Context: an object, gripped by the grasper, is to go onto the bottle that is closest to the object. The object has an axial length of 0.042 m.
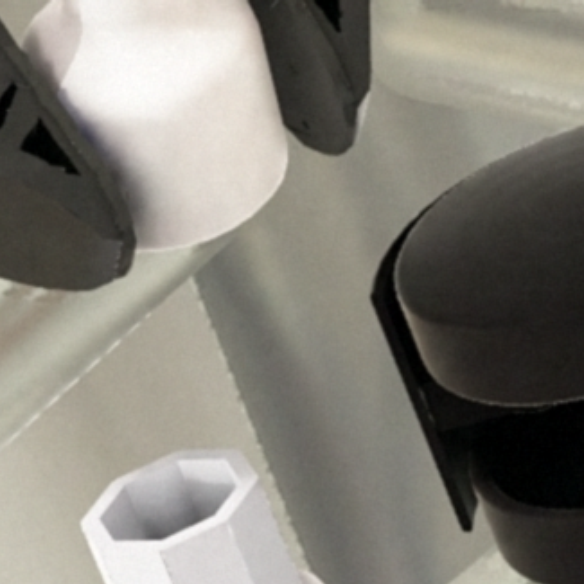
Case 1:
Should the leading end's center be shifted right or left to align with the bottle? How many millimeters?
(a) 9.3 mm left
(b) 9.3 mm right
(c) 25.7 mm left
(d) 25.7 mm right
a
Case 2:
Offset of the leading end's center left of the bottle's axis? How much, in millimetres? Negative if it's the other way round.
-9.3
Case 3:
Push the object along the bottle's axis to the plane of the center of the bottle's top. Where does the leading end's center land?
(268,432)
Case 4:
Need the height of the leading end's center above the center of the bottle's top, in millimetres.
23.6
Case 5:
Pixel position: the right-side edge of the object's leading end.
(287,148)
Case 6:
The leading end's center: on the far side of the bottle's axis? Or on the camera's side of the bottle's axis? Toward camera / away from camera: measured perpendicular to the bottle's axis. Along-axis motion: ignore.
Far side
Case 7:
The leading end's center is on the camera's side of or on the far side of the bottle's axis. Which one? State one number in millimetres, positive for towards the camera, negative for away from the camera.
-4.2
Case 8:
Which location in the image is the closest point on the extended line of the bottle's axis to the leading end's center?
(65,250)
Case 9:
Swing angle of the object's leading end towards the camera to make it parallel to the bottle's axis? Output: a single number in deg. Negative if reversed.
+10
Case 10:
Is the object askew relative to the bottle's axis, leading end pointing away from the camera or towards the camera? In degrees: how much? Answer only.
10° away
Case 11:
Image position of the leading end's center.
(166,182)
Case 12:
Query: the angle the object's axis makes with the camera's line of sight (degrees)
55
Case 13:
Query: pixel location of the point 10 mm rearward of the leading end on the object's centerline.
(144,78)
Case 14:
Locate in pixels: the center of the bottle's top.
(168,500)
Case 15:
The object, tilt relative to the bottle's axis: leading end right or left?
Left
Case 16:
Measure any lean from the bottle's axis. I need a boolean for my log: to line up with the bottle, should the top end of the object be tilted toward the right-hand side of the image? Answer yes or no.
no
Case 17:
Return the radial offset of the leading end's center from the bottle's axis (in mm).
10.2
